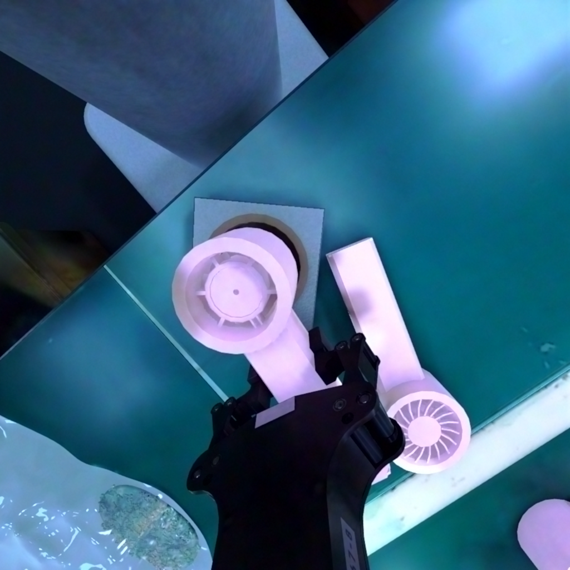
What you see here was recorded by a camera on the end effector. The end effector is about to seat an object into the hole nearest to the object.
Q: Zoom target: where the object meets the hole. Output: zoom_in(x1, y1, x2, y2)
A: zoom_in(150, 170, 340, 360)
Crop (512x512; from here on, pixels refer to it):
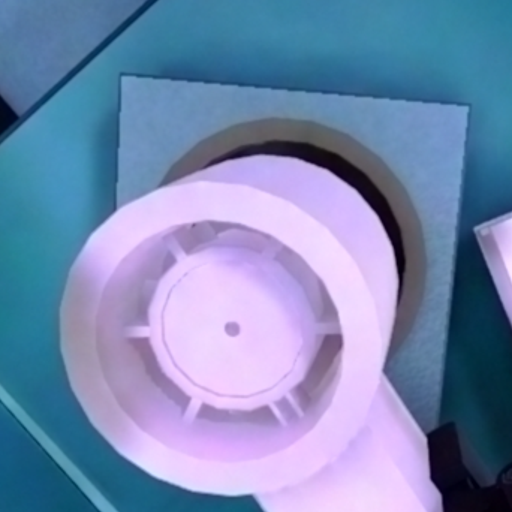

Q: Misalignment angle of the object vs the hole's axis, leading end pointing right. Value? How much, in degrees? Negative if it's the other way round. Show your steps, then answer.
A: Leading end at [270, 283]
30 mm back along its center line: [240, 319]
If it were straight, that would be at [251, 304]
The difference has a component of 11.2 px left
At about 4.9 px/mm, that's 11.2 / 4.9 = 2.3 mm
Its tail end leans asin(2.3 / 30) = 4° that way, so its leading end points right
Answer: 4

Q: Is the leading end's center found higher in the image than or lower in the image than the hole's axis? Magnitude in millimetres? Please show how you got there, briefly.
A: Leading end at [270, 283], hole at [281, 265]
Gap along the axis ≈ 26.2 mm
Pushed straight in, it lands at [283, 269]
Its miss has a component of 4.0 px toward the bottom of the picture
Scale that way ≈ 3.77 px/mm
Offset = 4.0 / 3.77 = 1.1 mm
Answer: 1.1 mm lower

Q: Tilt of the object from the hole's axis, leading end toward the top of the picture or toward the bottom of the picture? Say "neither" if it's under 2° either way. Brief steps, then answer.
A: Leading end at [270, 283]
30 mm back along its center line: [240, 319]
If it were straight, that would be at [251, 304]
The difference has a component of 14.9 px toward the bottom of the picture
At about 4.85 px/mm, that's 14.9 / 4.85 = 3.1 mm
Its tail end leans asin(3.1 / 30) = 6° that way, so its leading end points toward the top of the picture
Answer: up
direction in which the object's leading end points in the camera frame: [0.11, -0.27, 0.96]
